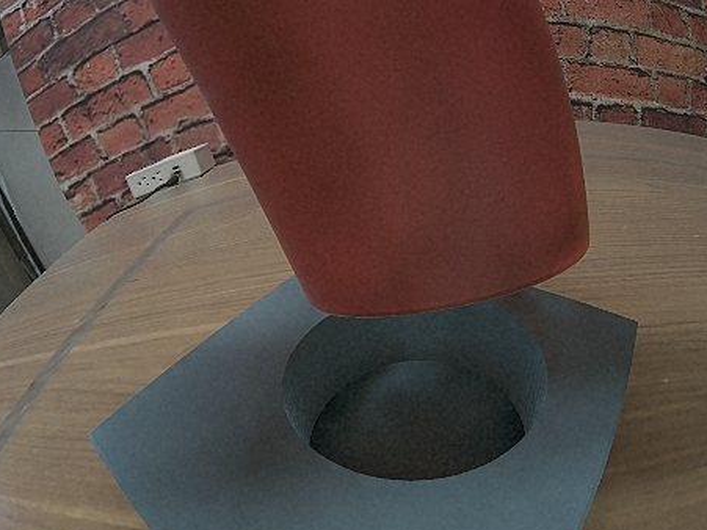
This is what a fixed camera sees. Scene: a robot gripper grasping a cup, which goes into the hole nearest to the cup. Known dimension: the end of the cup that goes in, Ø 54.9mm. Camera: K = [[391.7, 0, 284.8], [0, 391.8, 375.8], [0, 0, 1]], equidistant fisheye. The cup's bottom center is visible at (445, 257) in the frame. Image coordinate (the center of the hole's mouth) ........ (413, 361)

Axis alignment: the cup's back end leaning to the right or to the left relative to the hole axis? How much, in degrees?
10 degrees left
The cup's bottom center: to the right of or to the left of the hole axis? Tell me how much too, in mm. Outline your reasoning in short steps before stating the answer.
Bottom at (445, 257), hole at (413, 361)
Gap along the axis ≈ 23.2 mm
Pushed straight in, it lands at (448, 357)
Its miss has a component of 35.4 px to the right
Scale that way ≈ 4.69 px/mm
Offset = 35.4 / 4.69 = 7.5 mm
Final answer: 7.5 mm right
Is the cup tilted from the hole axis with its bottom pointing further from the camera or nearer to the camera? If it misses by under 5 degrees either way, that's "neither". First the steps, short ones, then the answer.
If it were straight, the cup would be seen about 63° from end-on
It's seen about 76° from end-on
Its back end leans 76 - 63 = 13° further from the camera, so its bottom points nearer to the camera
Final answer: nearer
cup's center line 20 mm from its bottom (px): (411, 145)
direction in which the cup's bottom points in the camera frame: [0.36, 0.84, 0.40]
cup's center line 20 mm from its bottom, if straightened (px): (433, 144)
